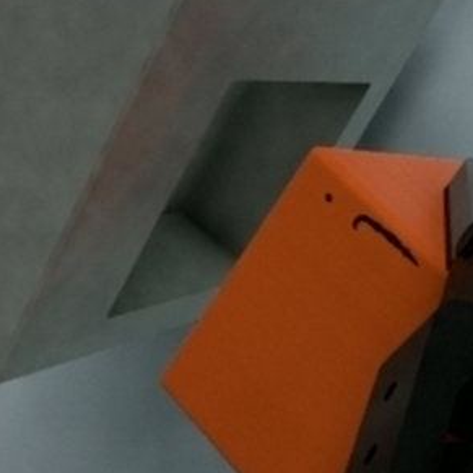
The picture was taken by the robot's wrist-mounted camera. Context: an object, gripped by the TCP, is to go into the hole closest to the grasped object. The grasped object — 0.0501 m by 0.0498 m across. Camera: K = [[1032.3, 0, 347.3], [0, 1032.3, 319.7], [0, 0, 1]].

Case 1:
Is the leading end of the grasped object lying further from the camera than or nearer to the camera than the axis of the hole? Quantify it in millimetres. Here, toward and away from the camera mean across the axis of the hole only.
Nearer, 7.9 mm
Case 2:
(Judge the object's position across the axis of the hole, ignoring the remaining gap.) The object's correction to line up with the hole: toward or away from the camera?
Away
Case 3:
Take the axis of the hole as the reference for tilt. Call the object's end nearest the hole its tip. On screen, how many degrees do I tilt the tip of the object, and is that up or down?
4.6°, down
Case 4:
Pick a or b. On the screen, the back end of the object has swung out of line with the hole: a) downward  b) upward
a
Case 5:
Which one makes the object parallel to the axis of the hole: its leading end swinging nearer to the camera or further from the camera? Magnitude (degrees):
Nearer, 5.1°
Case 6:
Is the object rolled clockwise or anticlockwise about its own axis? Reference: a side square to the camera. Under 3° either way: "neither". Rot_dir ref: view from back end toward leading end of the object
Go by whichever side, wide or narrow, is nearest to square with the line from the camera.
Anticlockwise
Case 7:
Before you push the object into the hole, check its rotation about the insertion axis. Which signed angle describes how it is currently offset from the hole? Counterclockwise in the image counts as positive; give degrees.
-2.0°
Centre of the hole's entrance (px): (246, 194)
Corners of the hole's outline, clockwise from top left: (232, 79), (372, 82), (256, 276), (104, 319)
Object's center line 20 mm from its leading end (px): (390, 339)
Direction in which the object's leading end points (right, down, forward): [-0.66, -0.67, 0.33]
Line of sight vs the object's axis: 67.1°
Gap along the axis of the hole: 21.9 mm
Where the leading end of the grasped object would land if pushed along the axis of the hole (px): (228, 189)
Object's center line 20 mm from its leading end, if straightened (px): (398, 334)
